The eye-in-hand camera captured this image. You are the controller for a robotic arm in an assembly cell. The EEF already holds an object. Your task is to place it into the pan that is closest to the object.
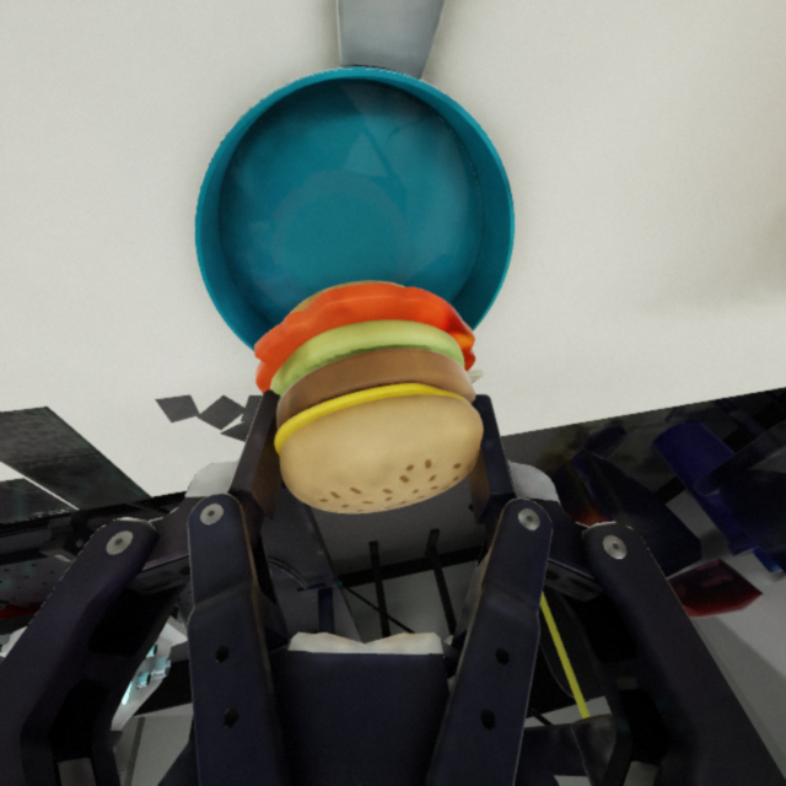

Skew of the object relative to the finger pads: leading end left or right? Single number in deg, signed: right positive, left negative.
-13
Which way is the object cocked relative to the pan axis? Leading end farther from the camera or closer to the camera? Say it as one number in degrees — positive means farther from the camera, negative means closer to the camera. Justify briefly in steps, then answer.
Leading end at [358, 335]
50 mm back along its center line: [383, 457]
If it were straight, that would be at [380, 440]
The difference has a component of 21.6 px farther from the camera
At about 1.74 px/mm, that's 21.6 / 1.74 = 12.4 mm
Its back end leans asin(12.4 / 50) = 14° that way, so its leading end points closer to the camera
So: -14
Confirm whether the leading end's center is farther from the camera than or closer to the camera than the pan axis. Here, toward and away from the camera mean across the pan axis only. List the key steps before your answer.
Leading end at [358, 335], pan at [367, 277]
Gap along the axis ≈ 11.1 mm
Pushed straight in, it lands at [355, 318]
Its miss has a component of 37.2 px farther from the camera
Scale that way ≈ 2.22 px/mm
Offset = 37.2 / 2.22 = 16.8 mm
So: Farther
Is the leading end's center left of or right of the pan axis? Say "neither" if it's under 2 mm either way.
Left
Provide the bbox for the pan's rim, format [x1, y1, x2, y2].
[201, 76, 509, 381]
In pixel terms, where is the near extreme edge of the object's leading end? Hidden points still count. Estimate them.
[342, 279]
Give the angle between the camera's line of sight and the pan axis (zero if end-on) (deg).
30
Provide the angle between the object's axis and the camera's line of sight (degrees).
53
